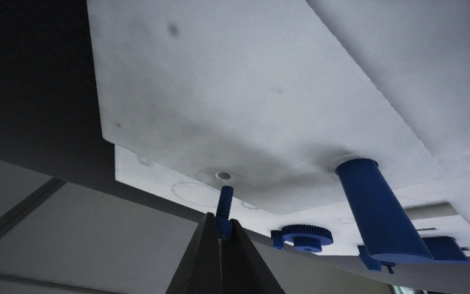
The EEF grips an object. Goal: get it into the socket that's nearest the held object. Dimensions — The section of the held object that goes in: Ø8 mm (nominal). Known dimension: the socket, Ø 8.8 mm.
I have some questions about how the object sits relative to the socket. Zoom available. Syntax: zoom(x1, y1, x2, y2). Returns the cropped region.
zoom(170, 140, 270, 240)
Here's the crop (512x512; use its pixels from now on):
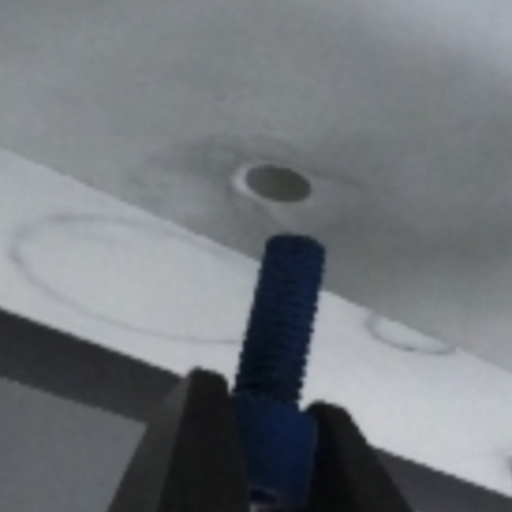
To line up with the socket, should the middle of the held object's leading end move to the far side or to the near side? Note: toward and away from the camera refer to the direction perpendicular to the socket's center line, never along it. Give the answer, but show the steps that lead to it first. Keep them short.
Leading end at [296, 248], socket at [277, 185]
Gap along the axis ≈ 7.1 mm
Pushed straight in, it lands at [306, 201]
Its miss has a component of 9.0 px to the far side
Scale that way ≈ 3.74 px/mm
Offset = 9.0 / 3.74 = 2.4 mm
Answer: near side
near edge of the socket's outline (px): [280, 168]
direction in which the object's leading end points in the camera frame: [0.15, -0.73, 0.67]
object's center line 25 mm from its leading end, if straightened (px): [251, 463]
